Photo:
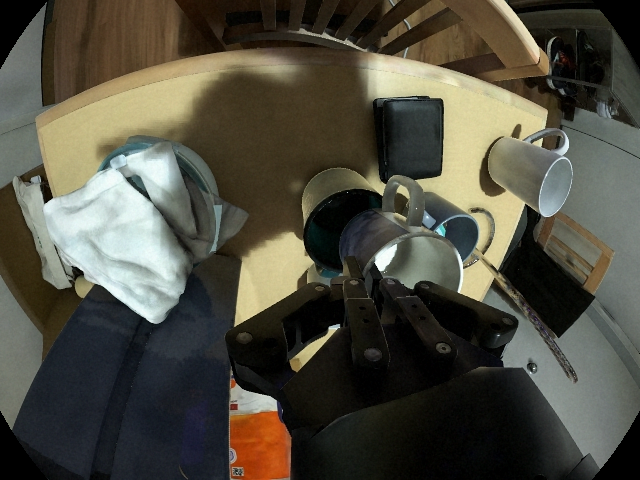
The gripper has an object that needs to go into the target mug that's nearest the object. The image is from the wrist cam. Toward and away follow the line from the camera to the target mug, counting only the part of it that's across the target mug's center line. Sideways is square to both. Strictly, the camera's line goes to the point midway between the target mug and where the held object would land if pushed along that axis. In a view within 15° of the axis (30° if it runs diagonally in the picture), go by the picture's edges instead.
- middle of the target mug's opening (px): [353, 236]
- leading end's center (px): [376, 245]
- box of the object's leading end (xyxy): [339, 208, 411, 280]
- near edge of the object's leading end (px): [359, 213]
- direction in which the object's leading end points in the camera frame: [-0.07, -0.29, 0.96]
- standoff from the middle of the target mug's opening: 22.4 mm
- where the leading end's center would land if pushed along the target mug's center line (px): [369, 234]
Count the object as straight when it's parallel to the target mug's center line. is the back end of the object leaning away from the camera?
no
